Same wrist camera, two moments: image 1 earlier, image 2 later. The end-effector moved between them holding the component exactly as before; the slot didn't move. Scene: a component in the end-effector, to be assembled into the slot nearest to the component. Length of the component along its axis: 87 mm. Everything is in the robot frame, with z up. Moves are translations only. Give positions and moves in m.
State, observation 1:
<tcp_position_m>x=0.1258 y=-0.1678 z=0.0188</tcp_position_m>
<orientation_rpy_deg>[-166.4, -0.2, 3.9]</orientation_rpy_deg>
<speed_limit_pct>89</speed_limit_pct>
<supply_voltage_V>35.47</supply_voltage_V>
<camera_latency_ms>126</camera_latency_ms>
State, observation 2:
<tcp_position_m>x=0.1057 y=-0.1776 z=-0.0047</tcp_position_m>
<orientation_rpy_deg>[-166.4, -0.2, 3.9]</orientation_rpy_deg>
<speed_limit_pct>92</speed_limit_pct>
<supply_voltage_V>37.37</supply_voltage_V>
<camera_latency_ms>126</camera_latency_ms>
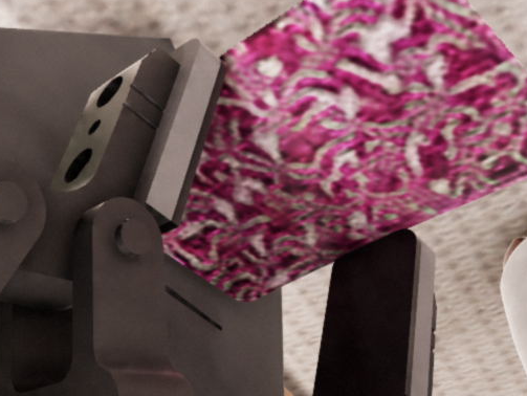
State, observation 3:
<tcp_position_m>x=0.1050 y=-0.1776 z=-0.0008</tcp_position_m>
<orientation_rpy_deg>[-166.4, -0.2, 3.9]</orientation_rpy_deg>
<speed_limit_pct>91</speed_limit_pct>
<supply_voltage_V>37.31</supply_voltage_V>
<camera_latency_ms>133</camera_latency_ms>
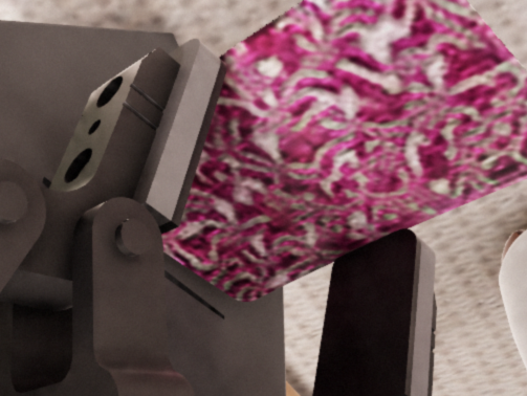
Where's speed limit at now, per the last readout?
91%
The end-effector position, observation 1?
x=0.1258 y=-0.1678 z=0.0188
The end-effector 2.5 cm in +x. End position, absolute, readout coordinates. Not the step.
x=0.1300 y=-0.1776 z=-0.0008
